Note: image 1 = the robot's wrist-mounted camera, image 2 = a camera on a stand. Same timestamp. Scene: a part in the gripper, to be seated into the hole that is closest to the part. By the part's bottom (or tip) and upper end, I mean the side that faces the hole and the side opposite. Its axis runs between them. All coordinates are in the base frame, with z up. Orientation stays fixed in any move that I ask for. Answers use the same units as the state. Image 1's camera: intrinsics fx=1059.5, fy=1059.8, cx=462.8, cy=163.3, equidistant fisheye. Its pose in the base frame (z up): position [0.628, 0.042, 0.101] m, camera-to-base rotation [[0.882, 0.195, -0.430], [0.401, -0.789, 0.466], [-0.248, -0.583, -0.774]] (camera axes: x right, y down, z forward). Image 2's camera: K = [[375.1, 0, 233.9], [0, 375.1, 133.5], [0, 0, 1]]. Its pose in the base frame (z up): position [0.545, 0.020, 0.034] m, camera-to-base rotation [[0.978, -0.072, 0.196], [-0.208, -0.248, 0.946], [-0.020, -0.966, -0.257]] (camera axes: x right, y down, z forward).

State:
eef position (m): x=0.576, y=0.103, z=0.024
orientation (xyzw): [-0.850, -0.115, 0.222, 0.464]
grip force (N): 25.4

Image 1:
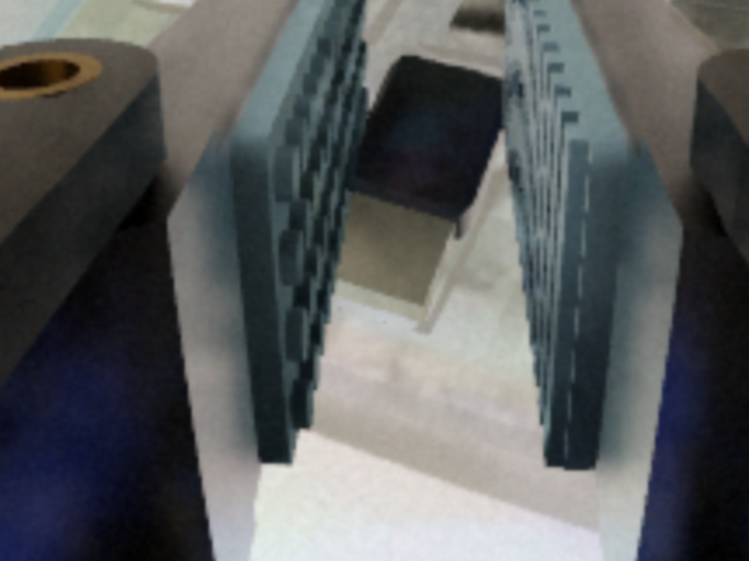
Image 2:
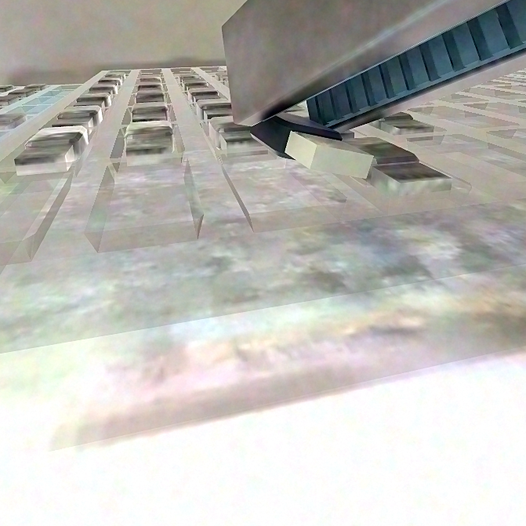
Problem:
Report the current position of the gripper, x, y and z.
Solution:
x=0.576, y=0.103, z=0.024
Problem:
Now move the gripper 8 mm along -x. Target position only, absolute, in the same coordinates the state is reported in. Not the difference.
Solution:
x=0.568, y=0.103, z=0.024
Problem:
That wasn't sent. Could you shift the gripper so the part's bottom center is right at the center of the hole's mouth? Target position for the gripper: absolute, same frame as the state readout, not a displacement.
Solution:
x=0.572, y=0.107, z=0.019
